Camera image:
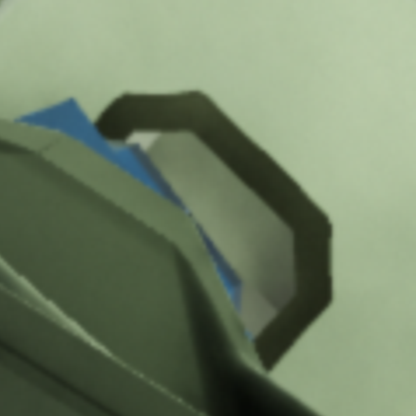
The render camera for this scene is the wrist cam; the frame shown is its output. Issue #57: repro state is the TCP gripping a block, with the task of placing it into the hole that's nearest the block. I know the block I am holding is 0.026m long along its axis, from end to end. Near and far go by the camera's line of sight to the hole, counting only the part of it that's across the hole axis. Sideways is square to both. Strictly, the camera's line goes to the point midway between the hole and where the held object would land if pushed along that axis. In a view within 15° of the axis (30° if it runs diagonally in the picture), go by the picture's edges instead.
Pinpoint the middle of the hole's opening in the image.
[202, 225]
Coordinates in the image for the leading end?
[150, 244]
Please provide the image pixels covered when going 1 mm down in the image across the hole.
12.6
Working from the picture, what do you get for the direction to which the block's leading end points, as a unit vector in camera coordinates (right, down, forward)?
[0.39, -0.18, 0.90]
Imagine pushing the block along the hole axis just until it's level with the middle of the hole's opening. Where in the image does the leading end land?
[219, 210]
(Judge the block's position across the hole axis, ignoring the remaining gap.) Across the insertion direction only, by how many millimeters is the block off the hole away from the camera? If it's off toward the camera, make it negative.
-2 mm
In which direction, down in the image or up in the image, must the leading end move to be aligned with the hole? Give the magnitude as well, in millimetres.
0 mm
